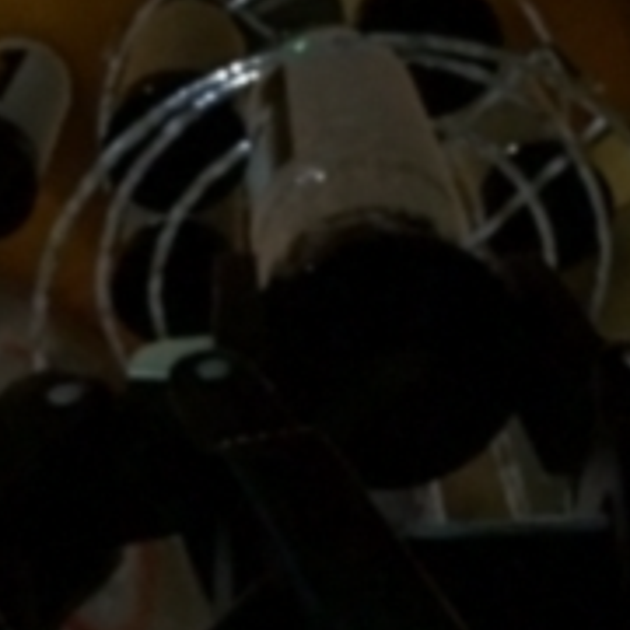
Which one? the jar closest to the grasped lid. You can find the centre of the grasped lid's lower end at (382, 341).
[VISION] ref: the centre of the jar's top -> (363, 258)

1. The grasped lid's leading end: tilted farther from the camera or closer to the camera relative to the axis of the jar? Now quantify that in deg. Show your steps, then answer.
Leading end at (382, 341)
10 mm back along its center line: (390, 365)
If it were straight, that would be at (389, 378)
The difference has a component of 11.4 px closer to the camera
At about 4.76 px/mm, that's 11.4 / 4.76 = 2.4 mm
Its back end leans asin(2.4 / 10) = 14° that way, so its leading end points farther from the camera
Answer: Farther, 14°
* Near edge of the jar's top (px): (343, 162)
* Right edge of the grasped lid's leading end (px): (509, 311)
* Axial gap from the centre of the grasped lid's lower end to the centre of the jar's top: 25.9 mm
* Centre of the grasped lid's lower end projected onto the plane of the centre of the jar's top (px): (365, 259)
